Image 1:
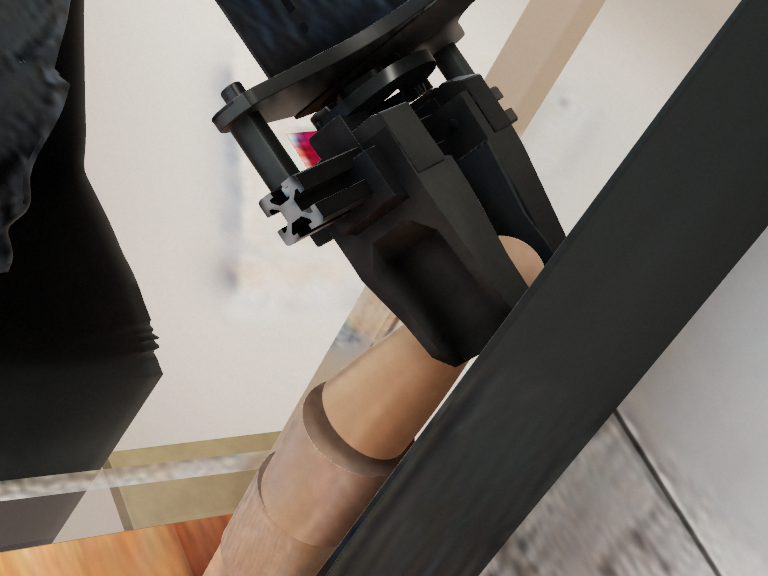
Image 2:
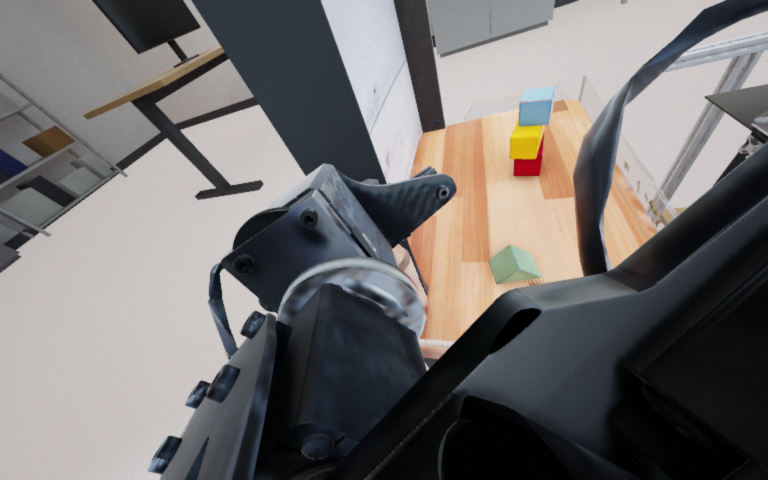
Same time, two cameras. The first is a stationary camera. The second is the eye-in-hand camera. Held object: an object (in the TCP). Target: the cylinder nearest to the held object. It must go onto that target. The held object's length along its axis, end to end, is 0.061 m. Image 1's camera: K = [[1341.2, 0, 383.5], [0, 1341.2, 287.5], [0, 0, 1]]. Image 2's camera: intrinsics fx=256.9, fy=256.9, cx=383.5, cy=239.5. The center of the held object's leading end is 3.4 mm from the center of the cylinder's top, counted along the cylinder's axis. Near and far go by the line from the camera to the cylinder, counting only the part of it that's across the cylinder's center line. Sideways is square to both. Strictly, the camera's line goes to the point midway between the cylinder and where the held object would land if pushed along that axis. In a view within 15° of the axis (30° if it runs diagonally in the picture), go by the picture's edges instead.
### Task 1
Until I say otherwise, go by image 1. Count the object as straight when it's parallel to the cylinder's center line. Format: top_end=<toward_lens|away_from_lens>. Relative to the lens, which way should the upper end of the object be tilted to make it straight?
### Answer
top_end=toward_lens
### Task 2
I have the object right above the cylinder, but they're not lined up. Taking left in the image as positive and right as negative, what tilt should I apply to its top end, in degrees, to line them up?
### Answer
11°
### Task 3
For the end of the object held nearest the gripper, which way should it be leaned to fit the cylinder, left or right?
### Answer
left
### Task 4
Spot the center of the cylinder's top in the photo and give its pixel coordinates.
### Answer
[359, 426]
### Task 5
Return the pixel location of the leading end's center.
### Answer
[364, 416]
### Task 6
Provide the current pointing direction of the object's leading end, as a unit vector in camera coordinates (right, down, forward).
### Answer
[-0.58, 0.61, 0.54]
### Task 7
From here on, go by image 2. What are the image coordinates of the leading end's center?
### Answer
[390, 258]
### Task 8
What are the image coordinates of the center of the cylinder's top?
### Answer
[391, 260]
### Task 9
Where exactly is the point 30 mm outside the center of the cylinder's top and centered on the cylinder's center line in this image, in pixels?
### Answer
[378, 235]
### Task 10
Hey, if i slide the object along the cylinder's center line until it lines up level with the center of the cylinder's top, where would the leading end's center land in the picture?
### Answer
[391, 261]
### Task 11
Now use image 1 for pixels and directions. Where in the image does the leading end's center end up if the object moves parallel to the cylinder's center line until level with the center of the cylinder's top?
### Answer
[359, 425]
